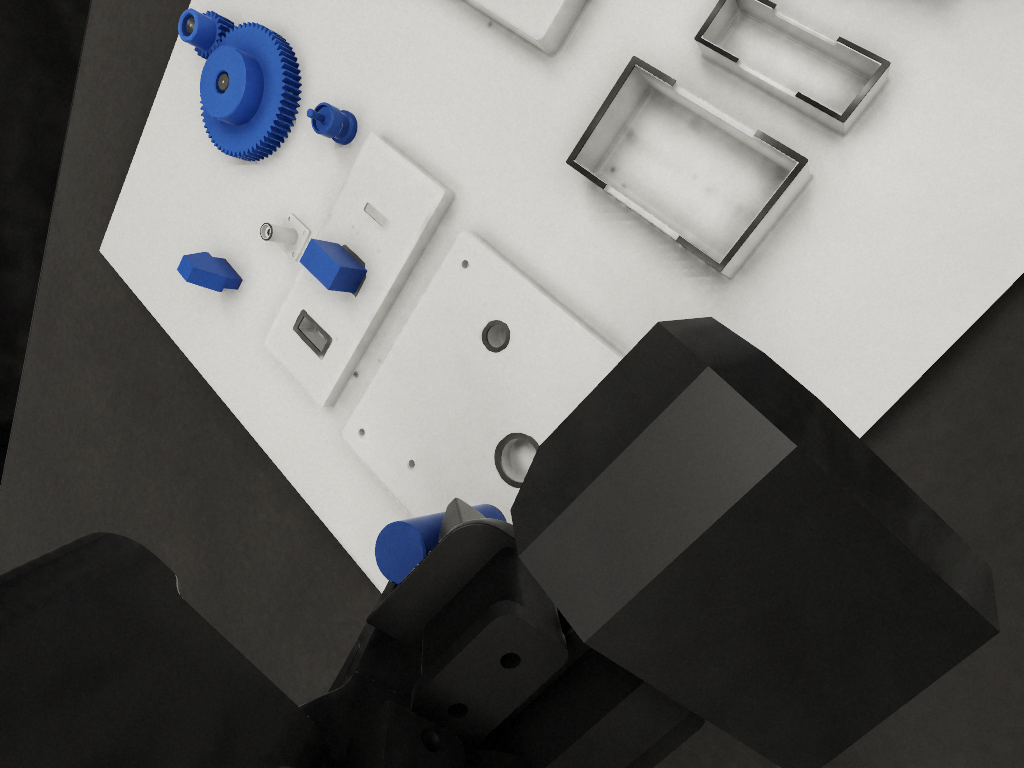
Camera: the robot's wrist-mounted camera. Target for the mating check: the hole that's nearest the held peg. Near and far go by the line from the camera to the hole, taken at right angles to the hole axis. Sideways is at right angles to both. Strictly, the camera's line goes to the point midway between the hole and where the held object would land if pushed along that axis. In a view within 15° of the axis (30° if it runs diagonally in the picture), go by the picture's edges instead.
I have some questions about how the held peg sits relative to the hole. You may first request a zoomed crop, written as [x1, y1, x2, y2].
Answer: [340, 330, 650, 640]
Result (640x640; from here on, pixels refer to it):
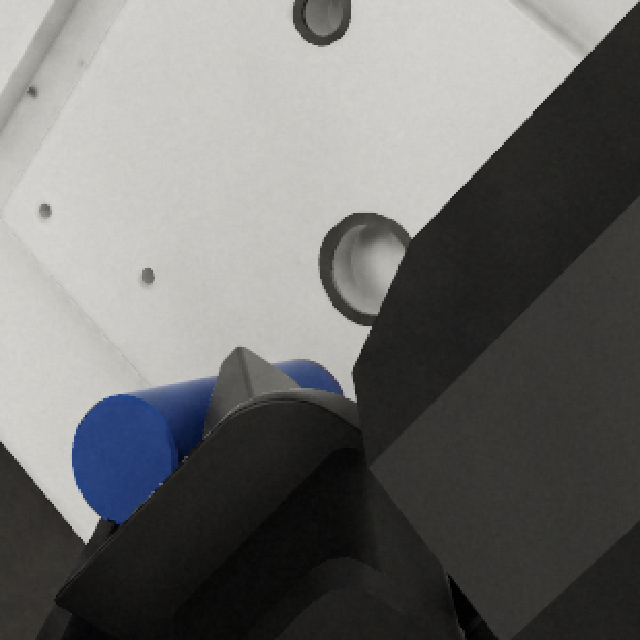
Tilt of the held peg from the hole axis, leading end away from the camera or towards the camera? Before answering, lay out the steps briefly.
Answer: If it were straight, the held peg would be seen about 35° from end-on
It's seen about 29° from end-on
Its tail end leans 35 - 29 = 6° towards the camera, so its leading end points away from the camera
So: Away
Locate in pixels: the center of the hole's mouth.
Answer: [370, 269]
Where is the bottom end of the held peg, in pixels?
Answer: [302, 409]
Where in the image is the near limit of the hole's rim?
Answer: [407, 253]
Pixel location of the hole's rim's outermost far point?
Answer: [334, 285]
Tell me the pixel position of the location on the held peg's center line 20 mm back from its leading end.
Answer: [239, 427]
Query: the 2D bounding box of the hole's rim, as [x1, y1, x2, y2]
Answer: [331, 224, 411, 315]
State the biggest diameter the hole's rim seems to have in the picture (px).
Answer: 91
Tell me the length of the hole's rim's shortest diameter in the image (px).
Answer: 78
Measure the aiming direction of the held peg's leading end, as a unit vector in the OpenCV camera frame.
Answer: [0.43, 0.08, 0.90]
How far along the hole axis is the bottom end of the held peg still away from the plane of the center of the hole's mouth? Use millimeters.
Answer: 36.3 mm
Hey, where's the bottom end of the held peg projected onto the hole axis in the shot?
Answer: [265, 305]
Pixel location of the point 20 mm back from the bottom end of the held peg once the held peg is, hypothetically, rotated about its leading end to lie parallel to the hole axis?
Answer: [232, 444]
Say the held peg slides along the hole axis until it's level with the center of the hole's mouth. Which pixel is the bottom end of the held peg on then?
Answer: [404, 359]
